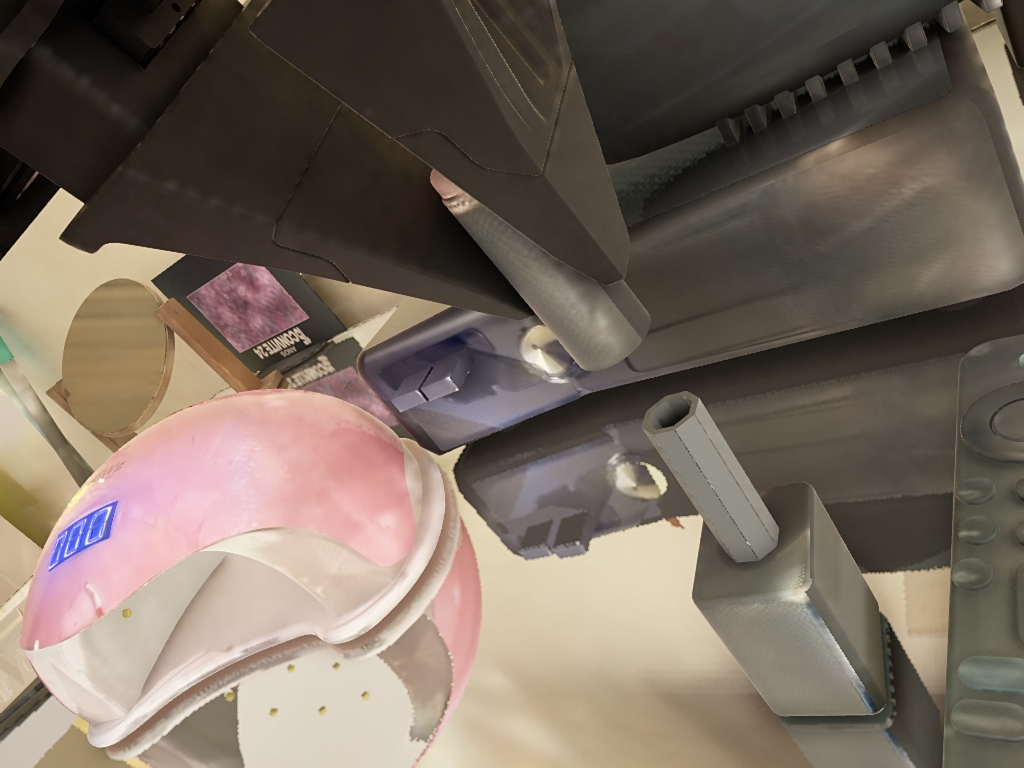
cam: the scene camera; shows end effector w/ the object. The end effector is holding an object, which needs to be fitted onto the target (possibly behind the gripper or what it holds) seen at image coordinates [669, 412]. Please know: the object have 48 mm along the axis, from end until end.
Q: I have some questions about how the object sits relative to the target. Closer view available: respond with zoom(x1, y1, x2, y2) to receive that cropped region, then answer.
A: zoom(450, 150, 820, 520)
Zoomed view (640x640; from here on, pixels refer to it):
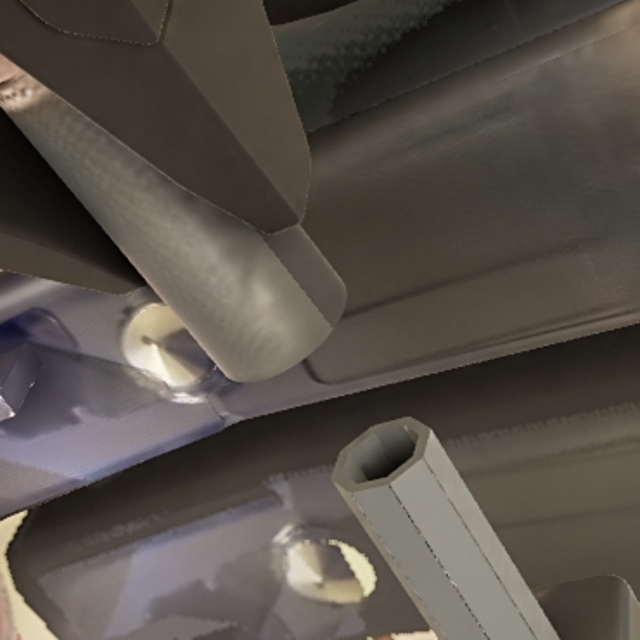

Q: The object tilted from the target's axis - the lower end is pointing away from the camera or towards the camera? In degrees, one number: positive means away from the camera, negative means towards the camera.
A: 6

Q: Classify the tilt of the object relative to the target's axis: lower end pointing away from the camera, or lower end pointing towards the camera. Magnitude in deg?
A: Away, 6°

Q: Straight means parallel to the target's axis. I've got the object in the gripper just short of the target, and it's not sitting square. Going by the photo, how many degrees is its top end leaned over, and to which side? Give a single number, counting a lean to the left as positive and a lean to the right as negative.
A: 5°

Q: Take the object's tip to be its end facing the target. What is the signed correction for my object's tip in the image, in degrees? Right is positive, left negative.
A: -5°

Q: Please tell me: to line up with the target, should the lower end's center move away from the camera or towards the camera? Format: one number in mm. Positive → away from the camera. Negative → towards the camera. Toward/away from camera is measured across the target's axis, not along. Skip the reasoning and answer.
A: -5.0

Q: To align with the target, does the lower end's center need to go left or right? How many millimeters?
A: Right, 1.5 mm

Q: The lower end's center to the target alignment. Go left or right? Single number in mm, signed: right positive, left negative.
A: 1.5
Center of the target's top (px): [379, 454]
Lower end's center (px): [281, 326]
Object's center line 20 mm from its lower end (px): [181, 200]
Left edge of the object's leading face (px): [222, 370]
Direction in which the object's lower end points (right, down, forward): [0.61, 0.65, 0.46]
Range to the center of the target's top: 14.7 cm
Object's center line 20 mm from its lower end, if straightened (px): [190, 185]
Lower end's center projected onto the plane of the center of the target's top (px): [357, 442]
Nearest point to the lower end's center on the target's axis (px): [303, 334]
